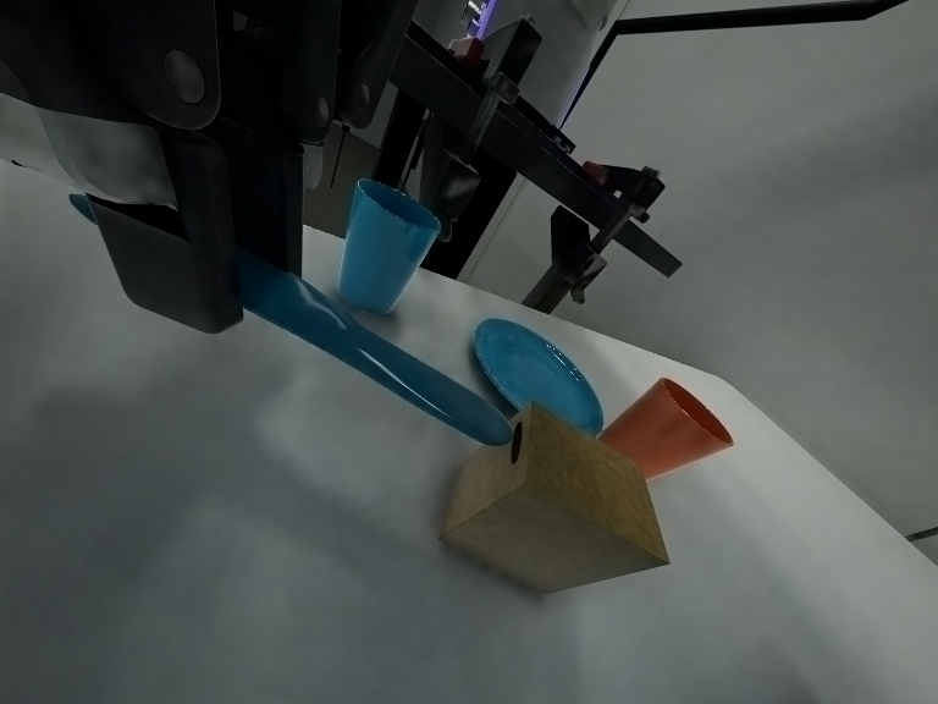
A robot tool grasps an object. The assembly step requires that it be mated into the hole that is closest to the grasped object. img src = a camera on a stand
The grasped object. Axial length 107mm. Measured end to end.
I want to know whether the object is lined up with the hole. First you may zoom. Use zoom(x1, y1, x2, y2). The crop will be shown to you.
zoom(320, 280, 560, 520)
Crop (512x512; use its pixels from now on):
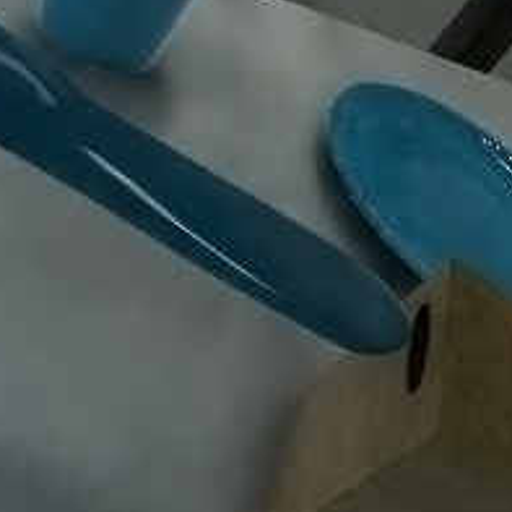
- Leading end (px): (407, 336)
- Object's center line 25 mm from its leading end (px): (229, 230)
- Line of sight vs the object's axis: 68 deg
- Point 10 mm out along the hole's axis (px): (352, 306)
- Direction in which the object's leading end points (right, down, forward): [0.84, 0.52, 0.11]

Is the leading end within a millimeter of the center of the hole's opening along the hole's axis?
No
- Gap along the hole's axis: 3.2 mm
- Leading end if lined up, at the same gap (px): (397, 333)
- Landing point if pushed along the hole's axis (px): (428, 348)
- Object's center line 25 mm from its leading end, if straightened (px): (229, 232)

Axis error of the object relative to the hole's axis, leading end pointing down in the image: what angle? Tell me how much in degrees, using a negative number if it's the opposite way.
0

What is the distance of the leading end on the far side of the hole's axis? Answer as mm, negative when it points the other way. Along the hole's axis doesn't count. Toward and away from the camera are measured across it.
-3.1

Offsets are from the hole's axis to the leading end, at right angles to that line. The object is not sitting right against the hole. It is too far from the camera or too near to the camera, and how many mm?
Too near to the camera, by 3.1 mm.

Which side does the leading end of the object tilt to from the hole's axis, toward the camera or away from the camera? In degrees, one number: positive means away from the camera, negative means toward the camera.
0
